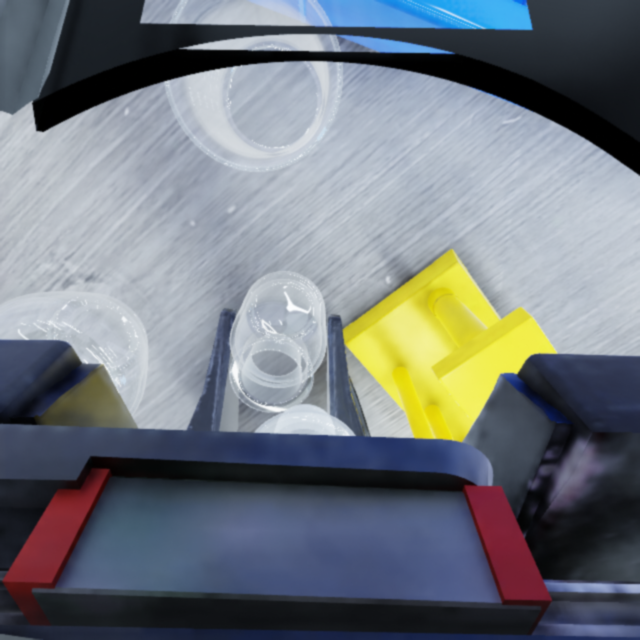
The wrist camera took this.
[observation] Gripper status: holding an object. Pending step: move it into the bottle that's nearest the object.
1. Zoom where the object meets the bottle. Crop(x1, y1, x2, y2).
crop(140, 280, 380, 520)
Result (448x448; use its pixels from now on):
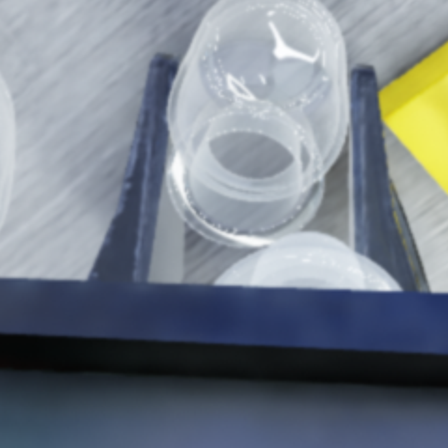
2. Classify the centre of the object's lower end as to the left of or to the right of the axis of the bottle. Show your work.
Leading end at [308, 279], bottle at [245, 183]
Gap along the axis ≈ 15.7 mm
Pushed straight in, it lands at [309, 235]
Its miss has a component of 70.2 px to the right
Scale that way ≈ 4.71 px/mm
Offset = 70.2 / 4.71 = 14.9 mm
Answer: right
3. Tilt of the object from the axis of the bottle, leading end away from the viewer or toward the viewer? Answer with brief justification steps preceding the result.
If it were straight, the object would be seen about 36° from end-on
It's seen about 32° from end-on
Its back end leans 36 - 32 = 4° toward the viewer, so its leading end points away from the viewer
Answer: away
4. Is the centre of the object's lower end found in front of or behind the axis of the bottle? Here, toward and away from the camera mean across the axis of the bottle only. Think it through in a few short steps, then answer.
Leading end at [308, 279], bottle at [245, 183]
Gap along the axis ≈ 15.7 mm
Pushed straight in, it lands at [309, 235]
Its miss has a component of 45.0 px away from the viewer
Scale that way ≈ 4.06 px/mm
Offset = 45.0 / 4.06 = 11.1 mm
Answer: behind
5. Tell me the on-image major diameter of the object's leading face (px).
109 px
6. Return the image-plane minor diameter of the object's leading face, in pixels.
95 px
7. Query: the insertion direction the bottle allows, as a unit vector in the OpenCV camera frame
[-0.01, -0.37, 0.93]
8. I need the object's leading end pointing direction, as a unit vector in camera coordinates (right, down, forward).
[-0.02, -0.30, 0.95]
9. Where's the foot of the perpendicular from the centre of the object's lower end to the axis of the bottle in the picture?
[237, 224]
